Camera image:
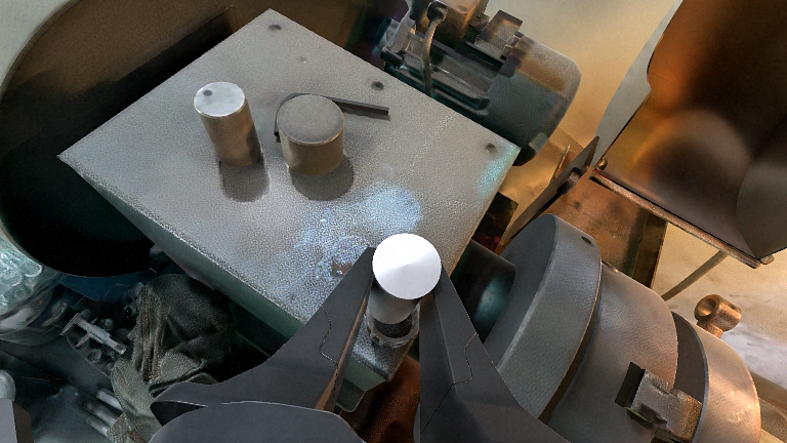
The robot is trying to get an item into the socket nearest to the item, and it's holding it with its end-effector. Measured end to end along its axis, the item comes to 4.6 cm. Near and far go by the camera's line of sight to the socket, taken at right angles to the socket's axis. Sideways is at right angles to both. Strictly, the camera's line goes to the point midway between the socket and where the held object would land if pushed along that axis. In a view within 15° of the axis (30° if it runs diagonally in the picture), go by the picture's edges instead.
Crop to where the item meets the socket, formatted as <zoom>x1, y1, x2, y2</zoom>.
<zoom>340, 240, 470, 370</zoom>
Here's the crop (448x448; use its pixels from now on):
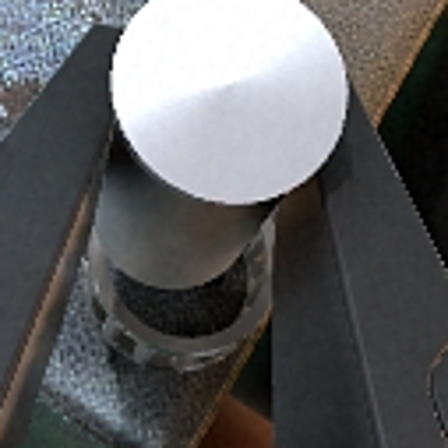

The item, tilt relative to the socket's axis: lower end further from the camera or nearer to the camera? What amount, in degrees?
further, 1°

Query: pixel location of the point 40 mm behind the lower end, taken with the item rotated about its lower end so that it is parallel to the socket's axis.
(228, 99)

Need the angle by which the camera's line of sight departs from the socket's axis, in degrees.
15°

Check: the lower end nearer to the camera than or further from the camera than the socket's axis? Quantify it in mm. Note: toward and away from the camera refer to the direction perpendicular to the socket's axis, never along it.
further, 2 mm

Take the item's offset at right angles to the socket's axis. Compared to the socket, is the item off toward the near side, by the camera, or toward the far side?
Toward the far side, 2 mm.

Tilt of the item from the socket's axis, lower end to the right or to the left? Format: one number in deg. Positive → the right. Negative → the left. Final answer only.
0

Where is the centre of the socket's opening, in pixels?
(187, 254)

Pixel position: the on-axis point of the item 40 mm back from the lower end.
(221, 103)

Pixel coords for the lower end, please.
(171, 207)

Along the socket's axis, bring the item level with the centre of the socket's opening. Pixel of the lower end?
(165, 220)

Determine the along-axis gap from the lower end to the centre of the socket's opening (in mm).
6 mm
